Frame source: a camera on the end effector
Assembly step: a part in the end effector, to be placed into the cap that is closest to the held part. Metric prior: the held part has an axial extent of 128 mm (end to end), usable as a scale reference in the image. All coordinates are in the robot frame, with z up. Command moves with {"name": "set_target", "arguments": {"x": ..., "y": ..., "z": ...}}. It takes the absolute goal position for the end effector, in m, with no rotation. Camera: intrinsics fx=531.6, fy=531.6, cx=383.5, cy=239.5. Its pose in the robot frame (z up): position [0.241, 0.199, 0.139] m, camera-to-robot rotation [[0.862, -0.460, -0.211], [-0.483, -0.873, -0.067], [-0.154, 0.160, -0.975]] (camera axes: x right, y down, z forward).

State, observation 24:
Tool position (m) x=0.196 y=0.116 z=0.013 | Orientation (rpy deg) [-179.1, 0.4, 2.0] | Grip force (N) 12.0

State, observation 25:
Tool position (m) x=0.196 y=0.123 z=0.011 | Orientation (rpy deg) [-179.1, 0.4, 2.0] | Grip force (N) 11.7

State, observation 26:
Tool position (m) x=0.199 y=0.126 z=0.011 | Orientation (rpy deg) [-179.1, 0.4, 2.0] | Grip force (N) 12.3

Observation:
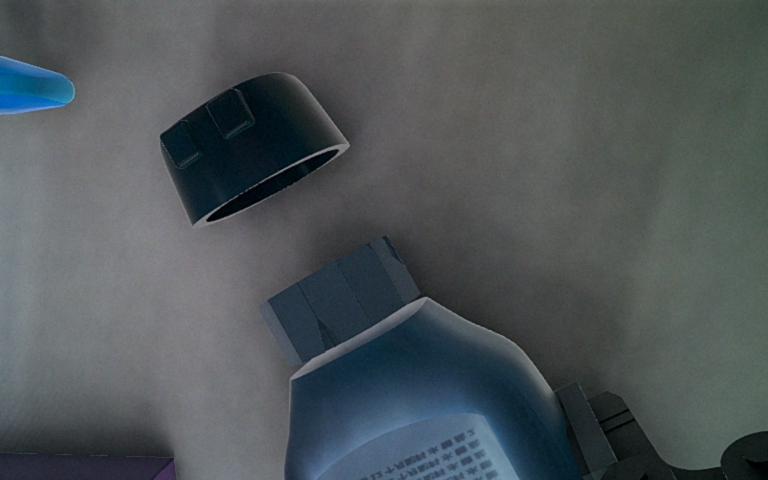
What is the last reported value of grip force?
12.3 N
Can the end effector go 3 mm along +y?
{"name": "set_target", "arguments": {"x": 0.199, "y": 0.129, "z": 0.011}}
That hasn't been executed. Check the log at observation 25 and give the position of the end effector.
x=0.196 y=0.123 z=0.011
